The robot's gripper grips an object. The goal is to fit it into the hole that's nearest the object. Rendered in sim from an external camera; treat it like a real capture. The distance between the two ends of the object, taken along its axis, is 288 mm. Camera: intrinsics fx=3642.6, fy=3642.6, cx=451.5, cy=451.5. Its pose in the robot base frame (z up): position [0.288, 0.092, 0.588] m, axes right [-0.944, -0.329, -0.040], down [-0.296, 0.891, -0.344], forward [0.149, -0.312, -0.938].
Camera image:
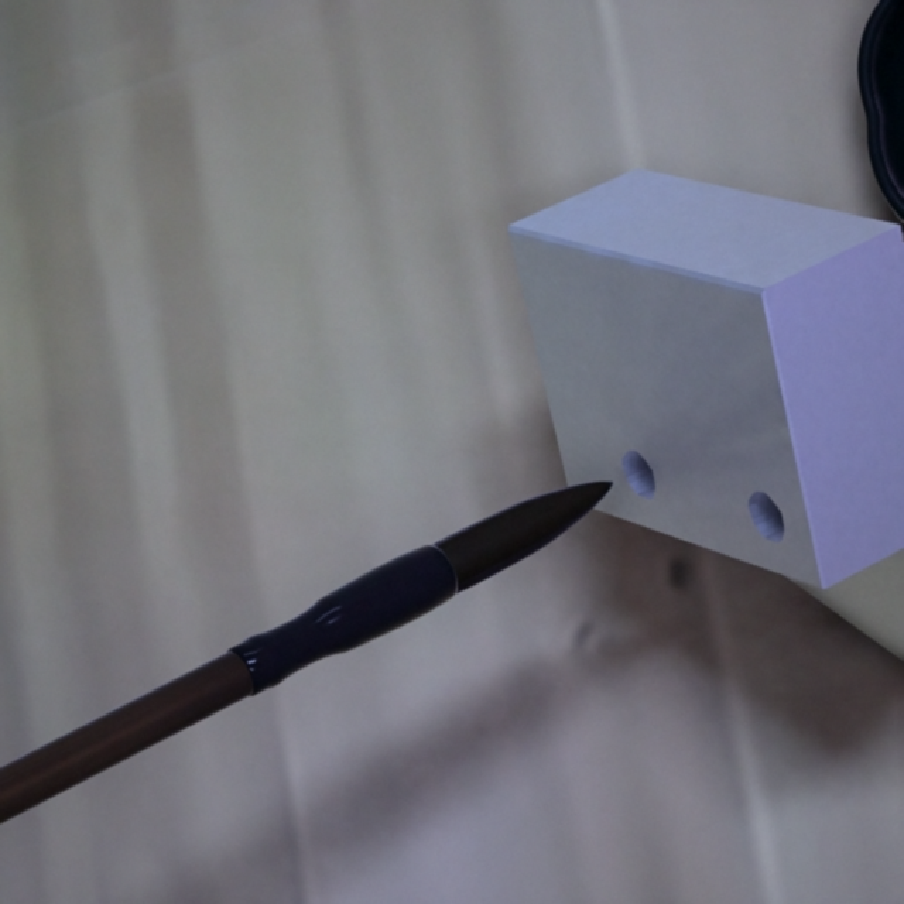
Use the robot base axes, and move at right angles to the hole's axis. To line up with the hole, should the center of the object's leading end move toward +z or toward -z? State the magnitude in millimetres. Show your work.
Move toward the bottom of the picture ≈ 0.7 mm, along [-0.68, 0.66, -0.30]
Move away from the viewer ≈ -6.6 mm, along [0.44, 0.05, -0.89]
z: 0.7 × -0.3 + -6.6 × -0.89 = 5.7 mm
Final answer: 5.7 mm +z
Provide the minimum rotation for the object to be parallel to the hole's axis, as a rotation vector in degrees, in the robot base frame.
[0, 0, -1]
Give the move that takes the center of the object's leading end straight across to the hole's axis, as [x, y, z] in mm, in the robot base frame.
[-3.4, 0.1, 5.7]
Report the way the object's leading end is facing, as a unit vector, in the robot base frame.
[-0.56, -0.75, -0.33]
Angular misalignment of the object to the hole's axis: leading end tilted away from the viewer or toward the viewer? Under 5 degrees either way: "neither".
neither
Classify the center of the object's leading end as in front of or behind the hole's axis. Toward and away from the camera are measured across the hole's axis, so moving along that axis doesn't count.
behind
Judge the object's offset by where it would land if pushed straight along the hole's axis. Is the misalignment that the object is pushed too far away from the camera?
Yes
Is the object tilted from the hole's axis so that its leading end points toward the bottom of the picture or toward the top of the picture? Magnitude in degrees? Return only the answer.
1 degree up
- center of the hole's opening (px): [639, 474]
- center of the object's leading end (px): [612, 482]
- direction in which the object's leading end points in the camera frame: [0.79, -0.39, 0.46]
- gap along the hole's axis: 1.4 mm
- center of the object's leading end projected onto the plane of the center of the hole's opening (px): [619, 479]
